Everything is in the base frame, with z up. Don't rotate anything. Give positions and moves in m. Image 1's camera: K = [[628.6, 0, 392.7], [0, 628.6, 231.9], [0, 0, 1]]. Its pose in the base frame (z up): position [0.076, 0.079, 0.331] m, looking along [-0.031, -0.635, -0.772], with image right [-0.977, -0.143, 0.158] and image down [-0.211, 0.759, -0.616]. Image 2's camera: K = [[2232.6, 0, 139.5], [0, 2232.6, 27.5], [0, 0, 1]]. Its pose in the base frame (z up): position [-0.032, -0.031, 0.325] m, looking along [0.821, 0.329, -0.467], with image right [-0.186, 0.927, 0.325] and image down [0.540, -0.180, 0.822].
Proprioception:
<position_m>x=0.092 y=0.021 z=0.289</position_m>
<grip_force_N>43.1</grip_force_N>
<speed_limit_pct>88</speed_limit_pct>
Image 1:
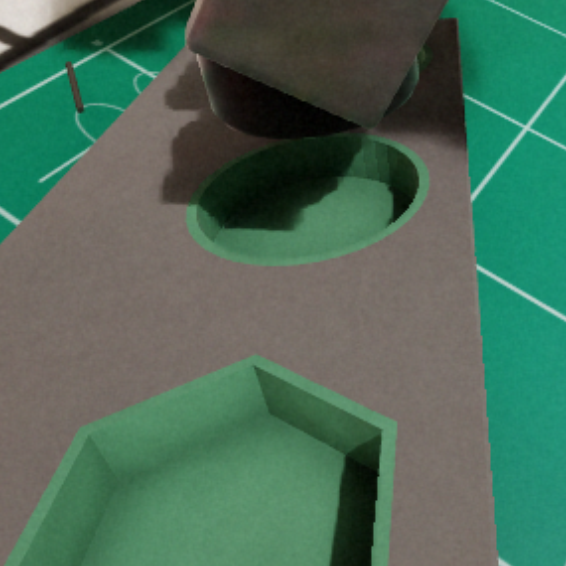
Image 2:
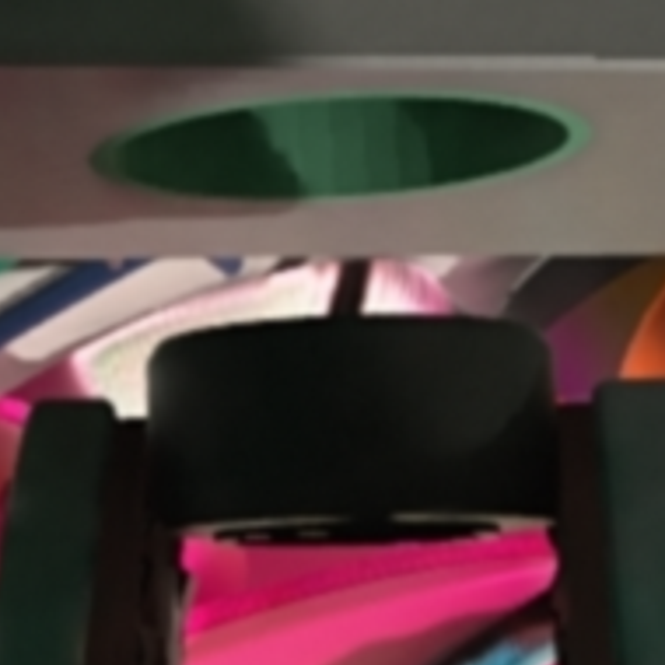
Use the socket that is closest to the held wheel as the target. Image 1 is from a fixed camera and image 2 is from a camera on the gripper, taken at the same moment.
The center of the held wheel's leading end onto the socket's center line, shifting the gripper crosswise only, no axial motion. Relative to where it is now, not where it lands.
x=0.003 y=0.001 z=-0.001
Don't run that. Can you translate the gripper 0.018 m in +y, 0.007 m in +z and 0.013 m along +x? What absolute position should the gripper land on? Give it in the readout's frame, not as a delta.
x=0.105 y=0.039 z=0.296
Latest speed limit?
88%
